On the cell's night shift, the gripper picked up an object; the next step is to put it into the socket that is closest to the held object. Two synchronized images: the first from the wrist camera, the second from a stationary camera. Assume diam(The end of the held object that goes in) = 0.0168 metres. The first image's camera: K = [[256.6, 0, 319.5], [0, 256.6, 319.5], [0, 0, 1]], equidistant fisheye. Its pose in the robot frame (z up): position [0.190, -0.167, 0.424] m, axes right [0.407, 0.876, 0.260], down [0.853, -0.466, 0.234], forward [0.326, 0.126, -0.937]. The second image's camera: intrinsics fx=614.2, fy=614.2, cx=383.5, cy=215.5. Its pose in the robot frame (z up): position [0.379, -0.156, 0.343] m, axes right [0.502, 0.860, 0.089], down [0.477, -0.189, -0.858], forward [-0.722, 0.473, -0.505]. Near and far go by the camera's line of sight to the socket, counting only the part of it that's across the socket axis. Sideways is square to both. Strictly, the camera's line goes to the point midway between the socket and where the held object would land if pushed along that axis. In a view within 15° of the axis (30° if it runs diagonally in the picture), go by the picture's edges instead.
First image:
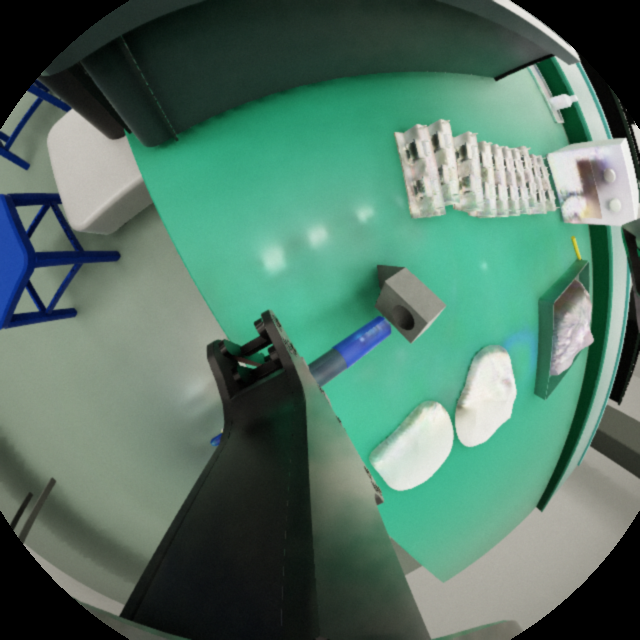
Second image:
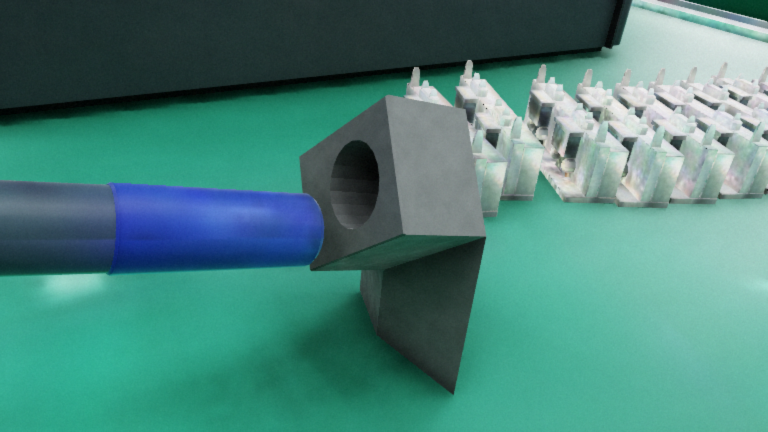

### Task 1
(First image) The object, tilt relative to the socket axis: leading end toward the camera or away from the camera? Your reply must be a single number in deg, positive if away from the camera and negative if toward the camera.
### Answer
-1
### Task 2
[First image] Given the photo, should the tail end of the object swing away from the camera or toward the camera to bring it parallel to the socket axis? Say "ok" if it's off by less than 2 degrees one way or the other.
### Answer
ok
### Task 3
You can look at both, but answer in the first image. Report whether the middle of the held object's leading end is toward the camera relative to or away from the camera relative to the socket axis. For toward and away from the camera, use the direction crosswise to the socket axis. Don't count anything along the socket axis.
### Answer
Away
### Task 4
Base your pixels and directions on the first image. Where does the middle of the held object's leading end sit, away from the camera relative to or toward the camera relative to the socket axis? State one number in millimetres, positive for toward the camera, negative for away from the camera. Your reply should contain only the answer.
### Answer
-10.5
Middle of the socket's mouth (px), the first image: (402, 317)
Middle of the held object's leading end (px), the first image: (384, 325)
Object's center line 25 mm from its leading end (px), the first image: (358, 344)
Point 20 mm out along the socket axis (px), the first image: (383, 333)
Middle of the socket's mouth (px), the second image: (353, 184)
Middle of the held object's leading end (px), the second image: (308, 229)
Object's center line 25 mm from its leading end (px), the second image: (199, 229)
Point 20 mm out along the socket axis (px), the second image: (274, 178)
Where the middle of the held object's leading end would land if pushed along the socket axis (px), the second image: (343, 230)
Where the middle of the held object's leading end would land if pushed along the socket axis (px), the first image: (392, 318)
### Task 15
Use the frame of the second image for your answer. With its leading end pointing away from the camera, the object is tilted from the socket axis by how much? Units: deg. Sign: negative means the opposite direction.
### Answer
-1
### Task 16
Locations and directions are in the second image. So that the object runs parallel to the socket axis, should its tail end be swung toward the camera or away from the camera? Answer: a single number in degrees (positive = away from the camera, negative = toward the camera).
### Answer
-1
